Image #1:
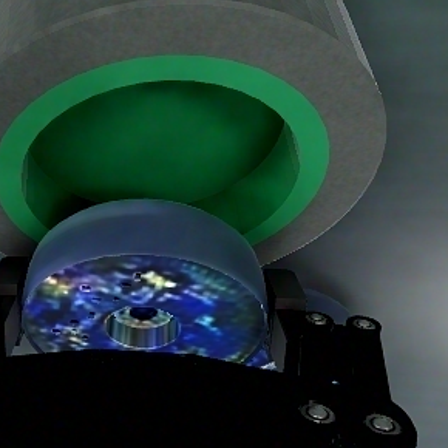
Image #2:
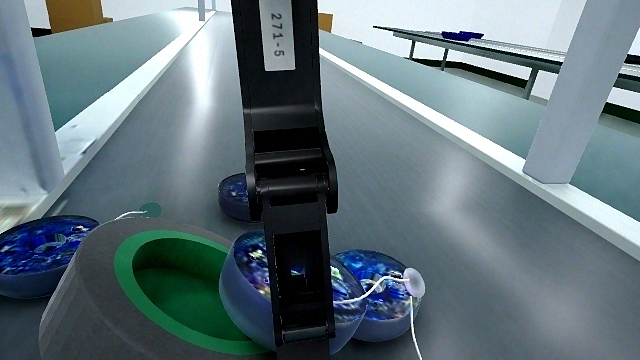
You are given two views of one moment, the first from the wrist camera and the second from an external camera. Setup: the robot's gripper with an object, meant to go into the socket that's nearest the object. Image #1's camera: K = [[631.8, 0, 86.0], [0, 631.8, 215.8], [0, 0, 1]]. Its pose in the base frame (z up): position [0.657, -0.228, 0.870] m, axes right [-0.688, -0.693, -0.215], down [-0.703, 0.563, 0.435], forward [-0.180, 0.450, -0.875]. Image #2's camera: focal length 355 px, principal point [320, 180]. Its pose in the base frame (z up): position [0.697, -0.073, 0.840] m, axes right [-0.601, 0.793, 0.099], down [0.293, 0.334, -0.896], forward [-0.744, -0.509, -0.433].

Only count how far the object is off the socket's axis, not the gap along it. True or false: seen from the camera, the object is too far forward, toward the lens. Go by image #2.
False

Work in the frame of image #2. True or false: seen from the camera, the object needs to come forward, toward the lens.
True

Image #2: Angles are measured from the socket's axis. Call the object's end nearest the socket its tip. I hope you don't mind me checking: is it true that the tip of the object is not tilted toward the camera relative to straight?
Yes

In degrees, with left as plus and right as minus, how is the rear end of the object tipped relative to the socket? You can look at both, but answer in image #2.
+5°

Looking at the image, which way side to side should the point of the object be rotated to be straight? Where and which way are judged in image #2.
Left

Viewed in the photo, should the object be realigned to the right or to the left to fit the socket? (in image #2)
Left
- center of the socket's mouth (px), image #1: [158, 184]
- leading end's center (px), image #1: [143, 270]
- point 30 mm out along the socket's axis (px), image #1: [168, 292]
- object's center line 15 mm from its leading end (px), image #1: [142, 314]
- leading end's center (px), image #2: [283, 306]
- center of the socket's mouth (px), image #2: [211, 282]
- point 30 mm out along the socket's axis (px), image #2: [245, 225]
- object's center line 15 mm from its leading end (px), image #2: [297, 279]
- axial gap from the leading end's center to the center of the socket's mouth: 4 mm
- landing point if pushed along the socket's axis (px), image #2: [279, 313]
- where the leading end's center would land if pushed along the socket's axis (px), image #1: [143, 257]

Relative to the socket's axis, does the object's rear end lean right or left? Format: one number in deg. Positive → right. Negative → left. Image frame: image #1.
-4

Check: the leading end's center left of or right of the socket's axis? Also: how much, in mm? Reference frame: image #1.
6 mm left

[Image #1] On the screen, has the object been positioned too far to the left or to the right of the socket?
It has been positioned too far to the left.
